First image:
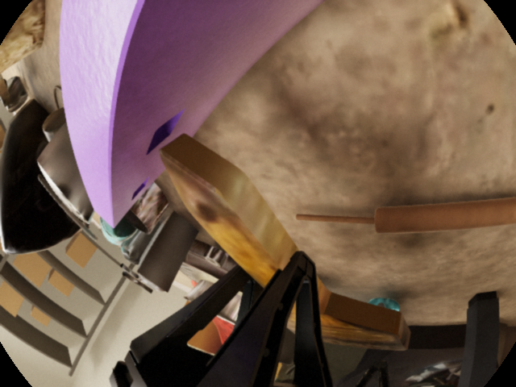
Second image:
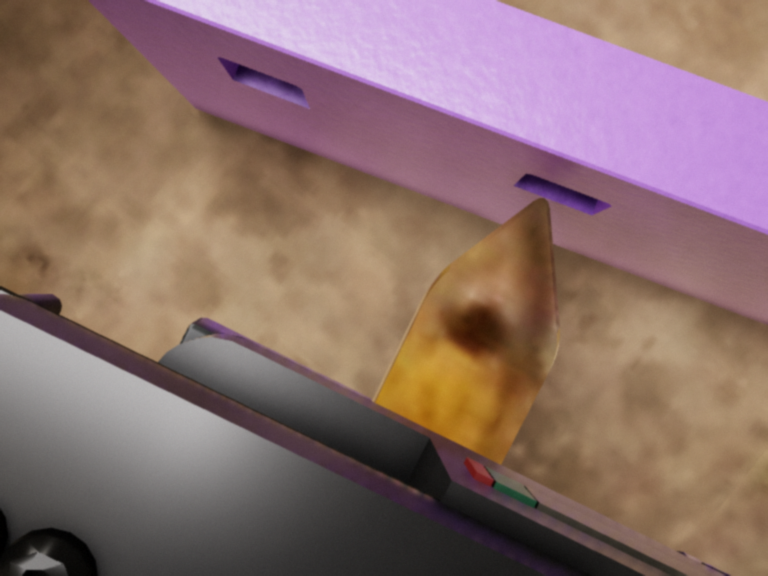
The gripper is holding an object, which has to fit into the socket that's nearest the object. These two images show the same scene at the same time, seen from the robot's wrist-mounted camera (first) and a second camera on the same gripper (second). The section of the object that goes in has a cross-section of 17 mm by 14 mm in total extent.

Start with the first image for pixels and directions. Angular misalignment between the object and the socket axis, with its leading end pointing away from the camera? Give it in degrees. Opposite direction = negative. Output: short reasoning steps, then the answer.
If it were straight, the object would be seen about 81° from end-on
It's seen about 81° from end-on
Its back end leans 81 - 81 = 0°
Final answer: 0
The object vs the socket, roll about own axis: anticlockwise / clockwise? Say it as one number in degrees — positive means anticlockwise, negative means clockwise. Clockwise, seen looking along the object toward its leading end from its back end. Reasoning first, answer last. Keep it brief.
Across its leading end, its midline runs from x=157, y=150 to x=182, y=133
Matched to the socket, that would run from x=157, y=150 to x=182, y=133
So it's rolled about 0°
Final answer: 0
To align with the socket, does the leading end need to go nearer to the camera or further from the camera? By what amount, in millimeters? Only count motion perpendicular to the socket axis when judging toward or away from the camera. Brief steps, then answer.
The first image: leading end at x=170, y=141, socket at x=164, y=132
The second image: leading end at x=537, y=205, socket at x=561, y=195
Let g be the gap along the axis, d the offset away from the first image's camera, and s the offset downward in the first image
s ≈ 0.6 mm
In the first image it looks 4.3 mm out along the axis: 0.98 g + 0.21 d = 4.3
In the second image it looks -3.9 mm across the axis (right is positive): -0.91 d - 0.41 s = -3.9
Solving: g = 3.5 mm, d = 4.0 mm
Final answer: nearer, 4.0 mm
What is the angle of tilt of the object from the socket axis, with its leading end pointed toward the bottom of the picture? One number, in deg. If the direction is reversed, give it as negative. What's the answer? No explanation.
-9
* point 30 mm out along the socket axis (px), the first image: x=221, y=186
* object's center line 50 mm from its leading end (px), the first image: x=247, y=234
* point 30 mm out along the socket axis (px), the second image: x=510, y=328
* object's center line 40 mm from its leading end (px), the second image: x=458, y=375
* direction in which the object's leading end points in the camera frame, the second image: [0.44, -0.89, 0.14]
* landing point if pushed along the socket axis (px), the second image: x=543, y=190
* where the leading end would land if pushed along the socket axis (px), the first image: x=164, y=135
